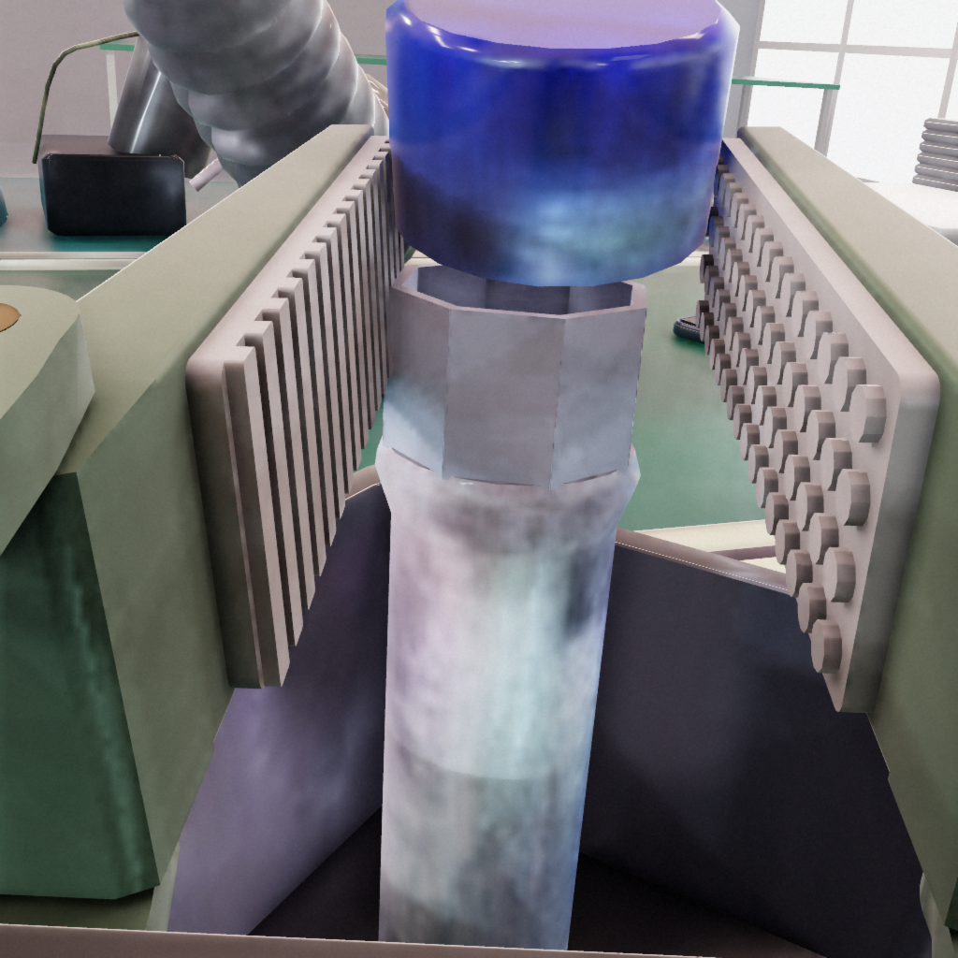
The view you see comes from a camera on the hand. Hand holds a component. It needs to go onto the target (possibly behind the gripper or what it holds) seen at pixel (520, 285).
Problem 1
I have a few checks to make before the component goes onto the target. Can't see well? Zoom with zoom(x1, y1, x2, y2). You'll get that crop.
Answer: zoom(330, 0, 820, 490)
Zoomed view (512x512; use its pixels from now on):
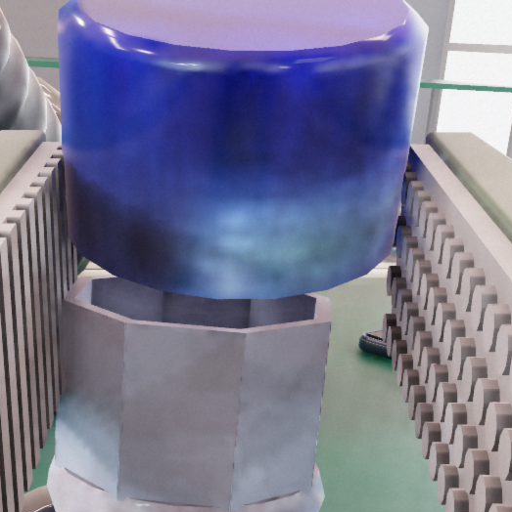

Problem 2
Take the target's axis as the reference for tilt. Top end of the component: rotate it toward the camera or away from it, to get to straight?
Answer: Away

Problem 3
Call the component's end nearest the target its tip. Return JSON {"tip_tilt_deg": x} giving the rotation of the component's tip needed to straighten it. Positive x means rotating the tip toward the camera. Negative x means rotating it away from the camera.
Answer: {"tip_tilt_deg": 16}

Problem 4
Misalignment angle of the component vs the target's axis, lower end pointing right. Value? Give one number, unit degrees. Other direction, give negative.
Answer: 1

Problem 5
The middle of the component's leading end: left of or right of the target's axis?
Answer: Right

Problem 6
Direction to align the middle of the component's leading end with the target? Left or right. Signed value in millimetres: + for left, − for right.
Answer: 2.5

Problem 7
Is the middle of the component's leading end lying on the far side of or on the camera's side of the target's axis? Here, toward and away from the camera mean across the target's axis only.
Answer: Far side

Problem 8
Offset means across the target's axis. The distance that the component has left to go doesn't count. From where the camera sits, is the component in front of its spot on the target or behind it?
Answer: behind
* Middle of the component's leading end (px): (229,221)
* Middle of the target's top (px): (199,298)
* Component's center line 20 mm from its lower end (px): (241,19)
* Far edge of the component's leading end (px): (231,158)
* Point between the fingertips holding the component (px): (231,251)
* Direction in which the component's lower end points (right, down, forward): [-0.02, 0.78, 0.62]
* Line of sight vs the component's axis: 66 deg
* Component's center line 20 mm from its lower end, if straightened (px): (246,12)
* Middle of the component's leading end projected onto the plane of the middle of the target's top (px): (223,290)
